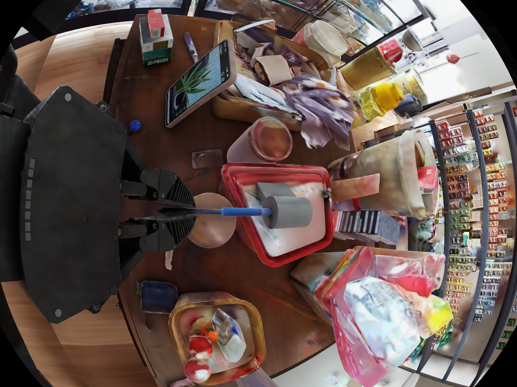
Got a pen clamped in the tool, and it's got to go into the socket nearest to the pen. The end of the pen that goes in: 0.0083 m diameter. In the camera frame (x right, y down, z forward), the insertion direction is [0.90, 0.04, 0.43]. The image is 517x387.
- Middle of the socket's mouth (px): (269, 212)
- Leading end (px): (271, 212)
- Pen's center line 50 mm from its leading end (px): (226, 211)
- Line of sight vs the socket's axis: 61°
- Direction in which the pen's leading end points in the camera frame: [0.91, 0.04, 0.41]
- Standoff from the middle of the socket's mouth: 0.4 mm
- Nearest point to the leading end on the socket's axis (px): (269, 212)
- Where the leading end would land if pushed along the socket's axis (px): (271, 212)
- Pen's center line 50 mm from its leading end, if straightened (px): (226, 211)
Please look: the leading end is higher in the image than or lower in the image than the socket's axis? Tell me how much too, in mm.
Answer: Higher, 0.5 mm
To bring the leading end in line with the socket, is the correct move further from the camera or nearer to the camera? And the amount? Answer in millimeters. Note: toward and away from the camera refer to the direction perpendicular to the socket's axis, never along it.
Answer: Can't tell exactly from this view: probably between 2.0 mm nearer and 9.0 mm further. I'd look again from closer, or from another side.
